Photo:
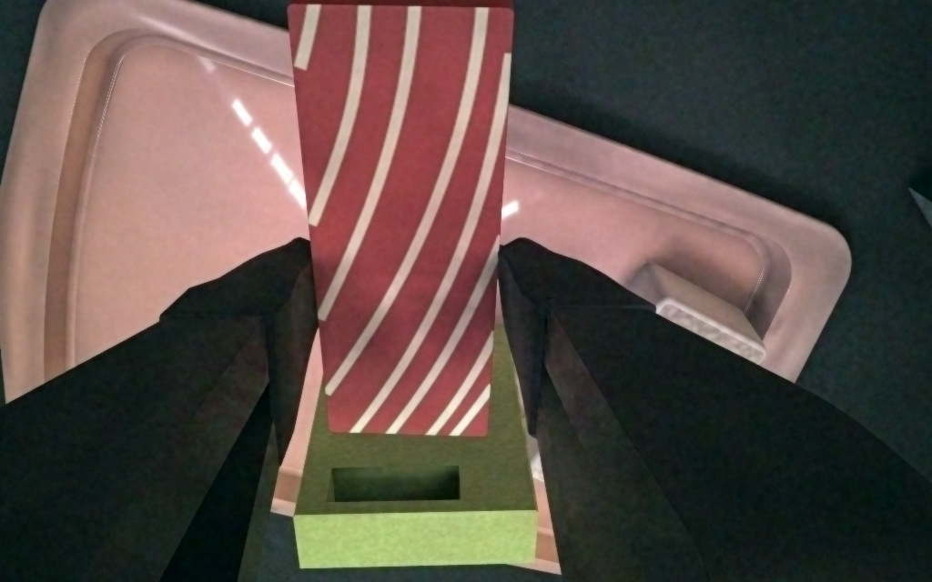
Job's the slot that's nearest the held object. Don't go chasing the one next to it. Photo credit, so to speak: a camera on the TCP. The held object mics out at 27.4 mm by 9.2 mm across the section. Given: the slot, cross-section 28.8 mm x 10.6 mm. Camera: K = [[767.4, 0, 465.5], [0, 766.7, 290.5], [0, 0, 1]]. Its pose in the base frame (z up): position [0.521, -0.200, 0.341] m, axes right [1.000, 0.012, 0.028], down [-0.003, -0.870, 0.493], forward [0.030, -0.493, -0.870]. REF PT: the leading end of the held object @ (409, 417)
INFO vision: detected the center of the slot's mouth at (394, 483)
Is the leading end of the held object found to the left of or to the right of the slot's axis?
right

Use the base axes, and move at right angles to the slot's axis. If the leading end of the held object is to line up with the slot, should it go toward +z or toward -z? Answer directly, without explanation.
-z

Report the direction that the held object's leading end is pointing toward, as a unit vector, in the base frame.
[-0.02, -0.99, -0.11]

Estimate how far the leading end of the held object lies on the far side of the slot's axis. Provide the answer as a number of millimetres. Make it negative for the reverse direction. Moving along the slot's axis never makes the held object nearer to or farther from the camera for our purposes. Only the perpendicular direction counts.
-18.9

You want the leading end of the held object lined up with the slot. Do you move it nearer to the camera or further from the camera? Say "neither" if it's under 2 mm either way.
further

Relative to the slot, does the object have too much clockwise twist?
Yes.

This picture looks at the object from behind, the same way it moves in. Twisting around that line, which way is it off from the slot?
Clockwise.

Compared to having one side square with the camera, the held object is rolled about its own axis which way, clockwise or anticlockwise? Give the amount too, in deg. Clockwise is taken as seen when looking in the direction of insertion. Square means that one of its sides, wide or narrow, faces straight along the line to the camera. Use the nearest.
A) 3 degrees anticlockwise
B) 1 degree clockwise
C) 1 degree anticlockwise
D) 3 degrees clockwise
D

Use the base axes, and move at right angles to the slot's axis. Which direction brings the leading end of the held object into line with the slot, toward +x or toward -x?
-x

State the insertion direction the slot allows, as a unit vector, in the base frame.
[0.00, -1.00, 0.00]

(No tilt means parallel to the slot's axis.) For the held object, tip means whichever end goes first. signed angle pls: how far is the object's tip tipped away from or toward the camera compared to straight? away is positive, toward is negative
+6°

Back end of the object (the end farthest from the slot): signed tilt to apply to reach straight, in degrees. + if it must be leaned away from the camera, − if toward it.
6°

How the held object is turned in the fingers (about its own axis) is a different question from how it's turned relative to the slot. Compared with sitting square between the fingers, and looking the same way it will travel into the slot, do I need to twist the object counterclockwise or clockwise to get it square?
counterclockwise

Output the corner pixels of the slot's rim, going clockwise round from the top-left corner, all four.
(331, 467), (459, 465), (460, 499), (326, 502)

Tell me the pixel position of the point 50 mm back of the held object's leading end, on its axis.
(406, 161)

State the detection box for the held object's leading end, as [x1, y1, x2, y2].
[329, 397, 487, 437]

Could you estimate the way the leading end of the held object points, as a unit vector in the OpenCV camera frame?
[-0.03, 0.81, 0.58]

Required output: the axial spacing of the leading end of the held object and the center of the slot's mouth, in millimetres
33.5 mm

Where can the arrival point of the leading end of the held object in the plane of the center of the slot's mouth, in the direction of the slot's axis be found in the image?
(413, 549)

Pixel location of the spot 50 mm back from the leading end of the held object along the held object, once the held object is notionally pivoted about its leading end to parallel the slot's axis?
(401, 147)
